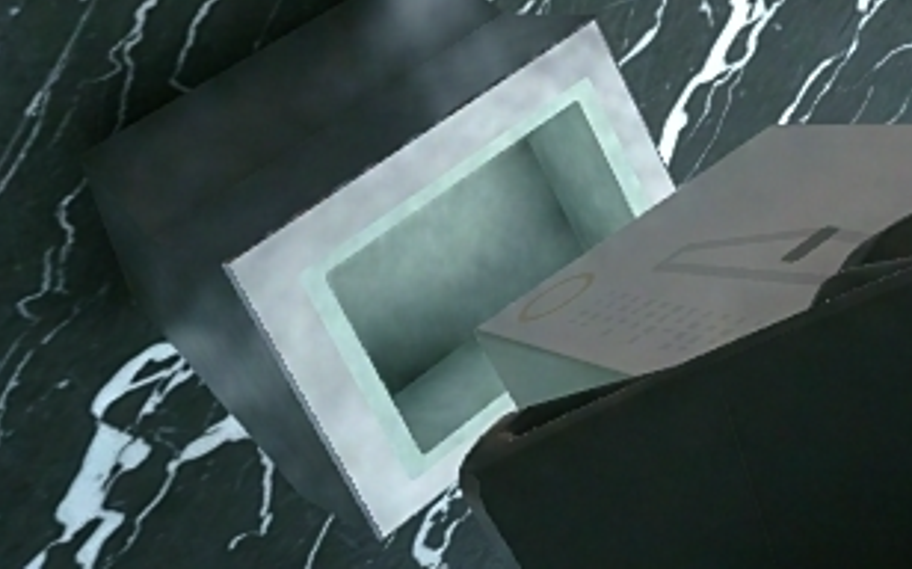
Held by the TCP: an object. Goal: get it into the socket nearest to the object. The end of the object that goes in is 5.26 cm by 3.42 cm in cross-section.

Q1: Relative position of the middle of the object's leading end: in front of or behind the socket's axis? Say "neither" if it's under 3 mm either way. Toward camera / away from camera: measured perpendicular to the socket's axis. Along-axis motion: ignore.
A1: In front

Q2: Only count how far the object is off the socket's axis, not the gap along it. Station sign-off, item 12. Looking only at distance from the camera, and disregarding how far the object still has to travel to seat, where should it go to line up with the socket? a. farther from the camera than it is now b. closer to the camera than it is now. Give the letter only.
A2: a

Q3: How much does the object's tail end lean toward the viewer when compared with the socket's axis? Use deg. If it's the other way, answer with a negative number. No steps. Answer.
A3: 10

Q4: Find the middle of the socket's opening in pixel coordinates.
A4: (502, 272)

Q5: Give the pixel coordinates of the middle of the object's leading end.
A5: (685, 326)

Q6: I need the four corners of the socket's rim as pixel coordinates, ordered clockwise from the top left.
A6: (322, 275), (577, 98), (662, 270), (422, 456)

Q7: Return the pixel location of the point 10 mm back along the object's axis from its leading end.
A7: (717, 333)

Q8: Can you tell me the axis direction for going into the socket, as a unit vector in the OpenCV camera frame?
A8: [-0.58, 0.00, 0.81]

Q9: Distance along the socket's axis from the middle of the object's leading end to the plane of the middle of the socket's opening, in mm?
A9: 72 mm

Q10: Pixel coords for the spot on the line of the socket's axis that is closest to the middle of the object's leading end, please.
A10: (744, 338)

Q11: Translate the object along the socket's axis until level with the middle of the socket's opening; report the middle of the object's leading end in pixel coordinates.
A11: (450, 262)
